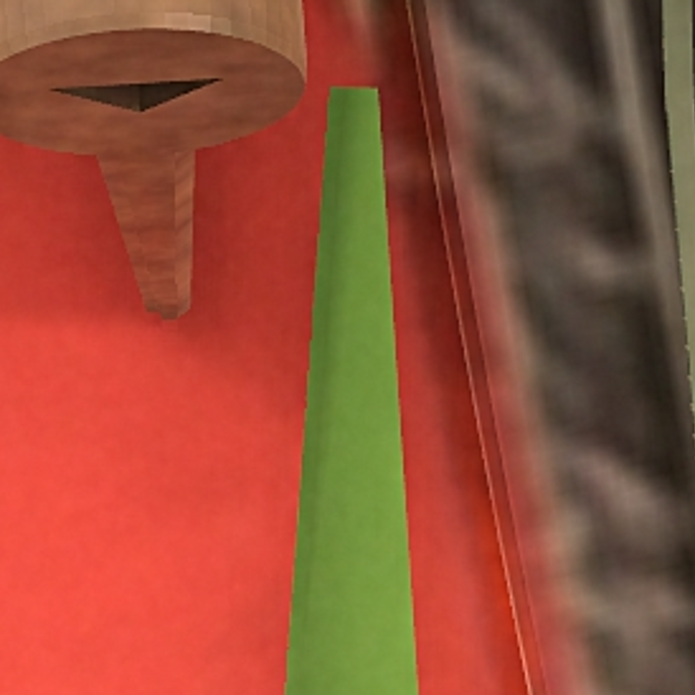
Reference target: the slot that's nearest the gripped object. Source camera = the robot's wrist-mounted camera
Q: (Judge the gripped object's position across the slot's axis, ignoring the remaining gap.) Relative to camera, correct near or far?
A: Far
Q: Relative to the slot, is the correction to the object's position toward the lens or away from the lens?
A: Away from the lens
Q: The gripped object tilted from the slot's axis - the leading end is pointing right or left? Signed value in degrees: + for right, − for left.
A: +4
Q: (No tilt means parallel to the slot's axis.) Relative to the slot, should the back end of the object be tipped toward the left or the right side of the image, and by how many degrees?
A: Toward the right side, 4 degrees
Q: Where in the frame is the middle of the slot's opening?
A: (138, 98)
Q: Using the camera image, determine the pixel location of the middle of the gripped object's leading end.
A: (352, 89)
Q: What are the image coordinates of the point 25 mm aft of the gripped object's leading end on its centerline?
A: (354, 664)
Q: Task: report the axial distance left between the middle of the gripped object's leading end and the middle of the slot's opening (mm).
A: 1 mm
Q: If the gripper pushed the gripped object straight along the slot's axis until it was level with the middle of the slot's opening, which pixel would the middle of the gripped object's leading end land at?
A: (351, 66)
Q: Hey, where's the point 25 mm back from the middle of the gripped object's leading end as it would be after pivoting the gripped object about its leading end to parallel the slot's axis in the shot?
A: (395, 663)
